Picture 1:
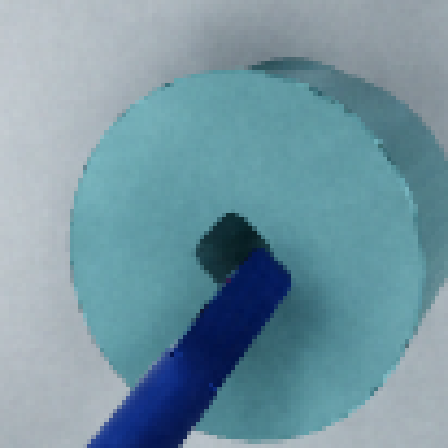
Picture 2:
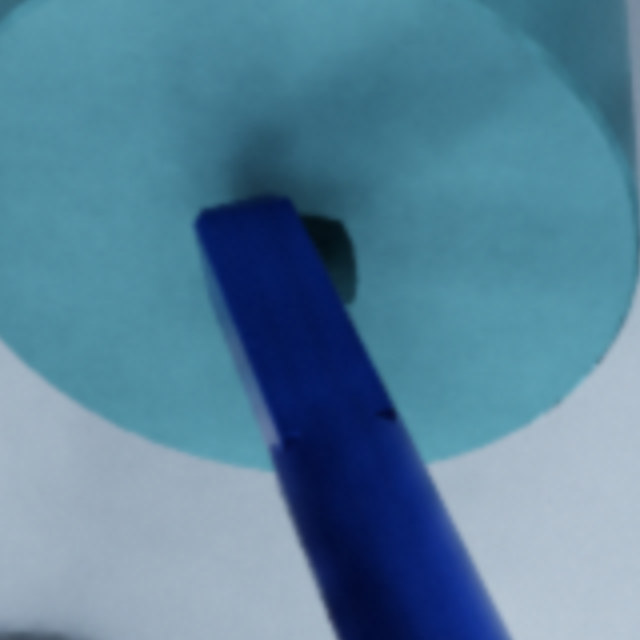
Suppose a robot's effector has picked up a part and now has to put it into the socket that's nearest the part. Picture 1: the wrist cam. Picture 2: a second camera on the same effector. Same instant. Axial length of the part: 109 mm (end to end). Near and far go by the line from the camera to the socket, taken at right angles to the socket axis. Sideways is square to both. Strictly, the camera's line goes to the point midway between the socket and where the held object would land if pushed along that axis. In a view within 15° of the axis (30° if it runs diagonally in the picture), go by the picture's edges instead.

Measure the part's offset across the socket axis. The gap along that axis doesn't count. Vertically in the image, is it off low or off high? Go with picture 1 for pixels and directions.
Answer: Low
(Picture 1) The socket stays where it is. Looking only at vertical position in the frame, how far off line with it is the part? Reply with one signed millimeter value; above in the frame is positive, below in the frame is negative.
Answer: -4.9 mm
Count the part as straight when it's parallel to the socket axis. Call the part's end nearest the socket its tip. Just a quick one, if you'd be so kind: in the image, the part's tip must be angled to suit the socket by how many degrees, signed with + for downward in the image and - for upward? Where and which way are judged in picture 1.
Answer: +13°
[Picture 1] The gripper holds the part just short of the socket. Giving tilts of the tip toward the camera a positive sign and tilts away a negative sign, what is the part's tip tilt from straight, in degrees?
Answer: +20°
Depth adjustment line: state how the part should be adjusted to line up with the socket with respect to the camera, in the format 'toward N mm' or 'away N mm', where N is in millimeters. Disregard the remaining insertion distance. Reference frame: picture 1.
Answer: away 4.4 mm
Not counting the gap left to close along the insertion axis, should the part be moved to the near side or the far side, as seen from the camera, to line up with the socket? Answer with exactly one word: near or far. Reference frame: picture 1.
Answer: far
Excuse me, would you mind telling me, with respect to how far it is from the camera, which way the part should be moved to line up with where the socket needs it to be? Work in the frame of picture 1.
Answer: Farther from the camera
